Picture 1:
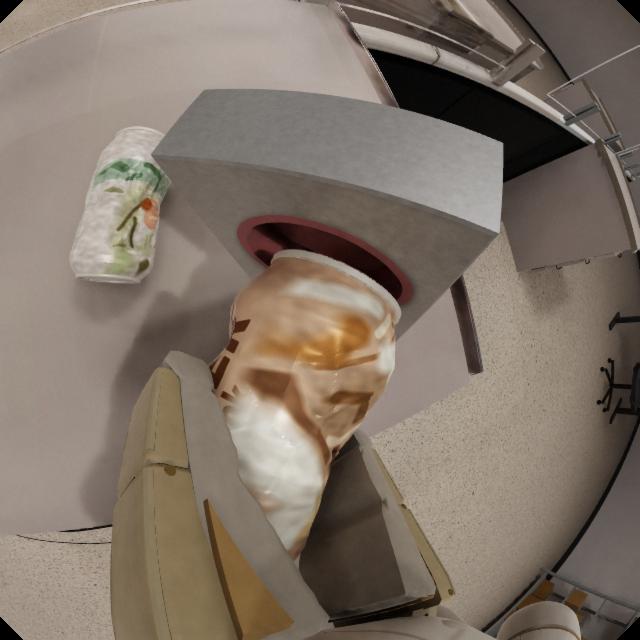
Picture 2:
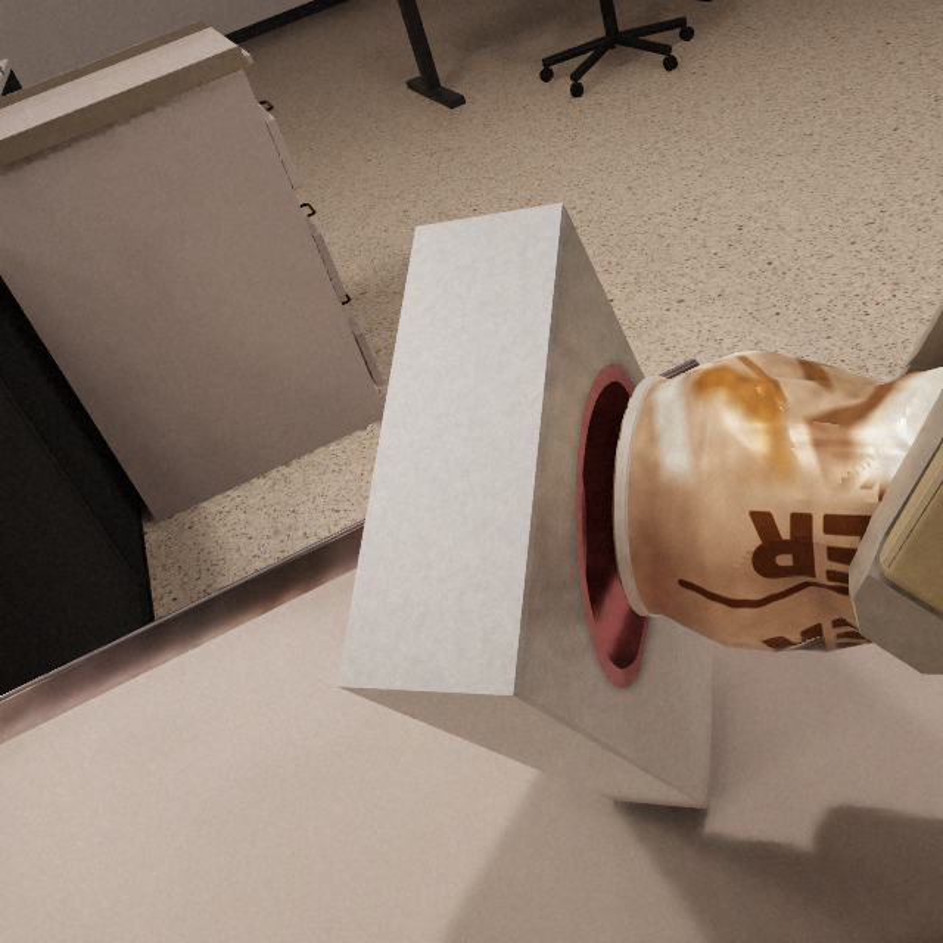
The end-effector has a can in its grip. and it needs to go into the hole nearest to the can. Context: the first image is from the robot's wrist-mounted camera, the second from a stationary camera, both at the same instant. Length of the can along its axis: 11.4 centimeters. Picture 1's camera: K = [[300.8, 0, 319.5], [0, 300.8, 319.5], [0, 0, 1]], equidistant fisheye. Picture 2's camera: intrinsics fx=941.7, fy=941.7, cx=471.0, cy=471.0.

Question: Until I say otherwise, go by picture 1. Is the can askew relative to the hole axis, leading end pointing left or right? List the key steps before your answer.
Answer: Leading end at (336, 288)
50 mm back along its center line: (279, 405)
If it were straight, that would be at (290, 410)
The difference has a component of 11.8 px left
At about 2.68 px/mm, that's 11.8 / 2.68 = 4.4 mm
Its tail end leans asin(4.4 / 50) = 5° that way, so its leading end points right
Answer: Right
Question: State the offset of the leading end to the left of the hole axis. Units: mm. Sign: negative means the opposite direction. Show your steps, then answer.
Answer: Leading end at (336, 288), hole at (322, 269)
Gap along the axis ≈ 5.0 mm
Pushed straight in, it lands at (340, 277)
Its miss has a component of 19.7 px right
Scale that way ≈ 2.52 px/mm
Offset = 19.7 / 2.52 = 7.8 mm
Answer: -7.8
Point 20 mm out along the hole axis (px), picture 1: (303, 316)
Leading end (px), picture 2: (648, 495)
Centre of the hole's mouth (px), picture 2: (622, 523)
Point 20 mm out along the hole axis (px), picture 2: (712, 521)
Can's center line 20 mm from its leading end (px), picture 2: (737, 499)
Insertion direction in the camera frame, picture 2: [-0.92, 0.05, 0.39]
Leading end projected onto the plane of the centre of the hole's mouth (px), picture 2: (627, 496)
